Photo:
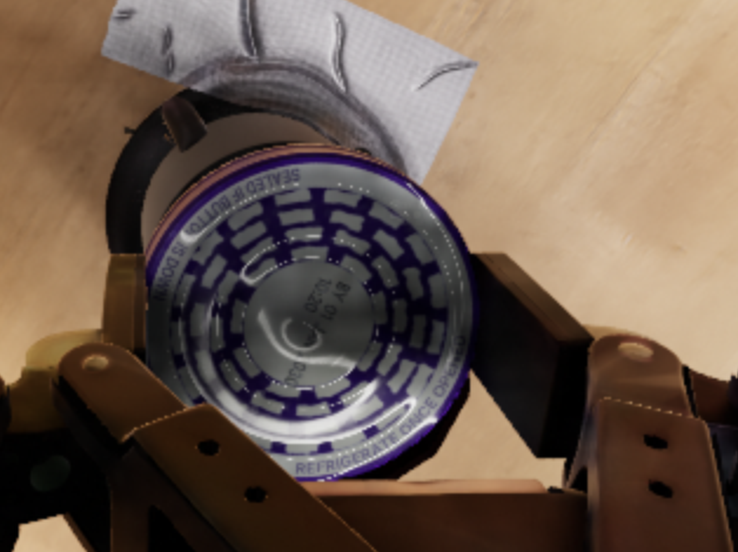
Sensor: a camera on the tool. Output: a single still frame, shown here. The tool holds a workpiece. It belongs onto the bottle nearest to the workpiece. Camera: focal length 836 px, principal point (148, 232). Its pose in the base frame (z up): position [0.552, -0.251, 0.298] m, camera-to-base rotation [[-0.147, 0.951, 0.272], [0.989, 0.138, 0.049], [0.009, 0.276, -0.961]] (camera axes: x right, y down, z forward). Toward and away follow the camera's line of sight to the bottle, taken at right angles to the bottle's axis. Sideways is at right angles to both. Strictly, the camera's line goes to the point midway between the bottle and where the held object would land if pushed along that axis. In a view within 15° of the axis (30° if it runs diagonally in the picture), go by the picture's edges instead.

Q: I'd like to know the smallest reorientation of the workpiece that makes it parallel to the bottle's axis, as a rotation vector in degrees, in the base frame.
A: [0, 4, 0]
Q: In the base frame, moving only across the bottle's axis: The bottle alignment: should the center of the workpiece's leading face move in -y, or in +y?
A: +y
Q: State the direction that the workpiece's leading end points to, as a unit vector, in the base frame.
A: [0.08, 0.00, -1.00]
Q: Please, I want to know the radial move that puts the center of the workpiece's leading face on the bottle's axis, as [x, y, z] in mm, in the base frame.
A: [17.1, 11.9, 0.0]
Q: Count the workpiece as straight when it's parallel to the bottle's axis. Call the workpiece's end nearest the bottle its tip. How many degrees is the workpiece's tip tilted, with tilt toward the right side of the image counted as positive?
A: -2°
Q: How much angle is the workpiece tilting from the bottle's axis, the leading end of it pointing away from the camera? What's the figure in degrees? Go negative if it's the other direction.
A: 4
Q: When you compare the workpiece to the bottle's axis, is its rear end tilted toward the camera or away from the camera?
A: toward
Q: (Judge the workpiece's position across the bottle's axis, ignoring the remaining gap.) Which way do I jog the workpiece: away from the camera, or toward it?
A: away
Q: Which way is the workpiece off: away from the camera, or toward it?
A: toward
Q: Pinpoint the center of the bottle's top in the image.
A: (332, 379)
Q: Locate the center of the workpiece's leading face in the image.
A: (300, 312)
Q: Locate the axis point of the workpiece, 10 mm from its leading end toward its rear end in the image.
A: (311, 328)
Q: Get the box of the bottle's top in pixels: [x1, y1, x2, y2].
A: [193, 246, 469, 500]
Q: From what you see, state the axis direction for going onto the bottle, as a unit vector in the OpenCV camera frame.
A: [-0.01, -0.28, 0.96]
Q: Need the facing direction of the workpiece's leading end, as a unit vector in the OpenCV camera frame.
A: [-0.02, -0.20, 0.98]
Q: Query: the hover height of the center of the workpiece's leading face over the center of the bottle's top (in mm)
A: 8.5 mm
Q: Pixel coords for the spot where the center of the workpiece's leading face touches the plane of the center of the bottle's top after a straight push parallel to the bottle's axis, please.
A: (293, 297)
